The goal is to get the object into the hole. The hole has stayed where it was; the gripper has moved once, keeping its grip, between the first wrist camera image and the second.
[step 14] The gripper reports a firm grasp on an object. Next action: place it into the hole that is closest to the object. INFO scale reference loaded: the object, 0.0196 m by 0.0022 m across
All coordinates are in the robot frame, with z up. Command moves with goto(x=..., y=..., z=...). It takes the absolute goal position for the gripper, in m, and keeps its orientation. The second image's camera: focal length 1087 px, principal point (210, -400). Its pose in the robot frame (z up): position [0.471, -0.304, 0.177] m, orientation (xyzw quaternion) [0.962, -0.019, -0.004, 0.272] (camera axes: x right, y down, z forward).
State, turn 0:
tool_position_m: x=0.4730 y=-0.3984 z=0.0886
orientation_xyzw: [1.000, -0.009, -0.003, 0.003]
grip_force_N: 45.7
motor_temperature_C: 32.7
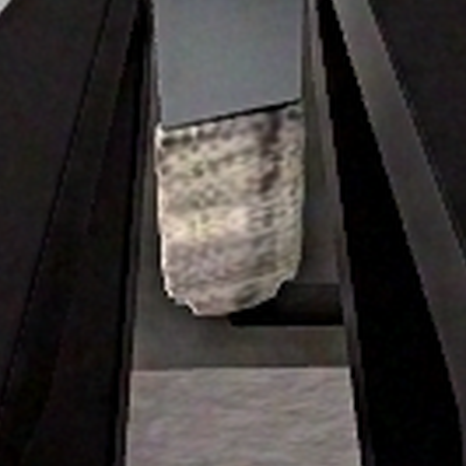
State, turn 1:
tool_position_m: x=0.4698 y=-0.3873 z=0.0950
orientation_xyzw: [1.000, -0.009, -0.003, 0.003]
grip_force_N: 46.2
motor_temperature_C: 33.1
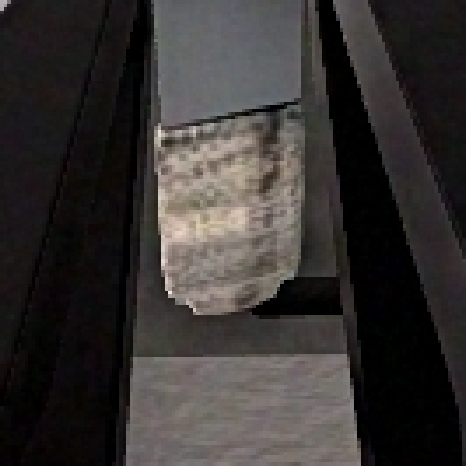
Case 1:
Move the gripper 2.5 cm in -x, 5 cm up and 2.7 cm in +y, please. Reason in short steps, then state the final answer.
Now at x=0.4698 y=-0.3873 z=0.0950
Move by x=-0.0250 y=0.0270 z=0.0500
x: 0.4698 - 0.0250 = 0.4448
y: -0.3873 + 0.0270 = -0.3603
z: 0.0950 + 0.0500 = 0.1450
Answer: goto(x=0.4448, y=-0.3603, z=0.1450)

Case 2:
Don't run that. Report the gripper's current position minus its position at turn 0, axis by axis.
x=-0.0032 y=0.0111 z=0.0064

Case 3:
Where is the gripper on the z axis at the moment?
0.0950 m

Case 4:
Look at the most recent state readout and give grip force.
46.2 N
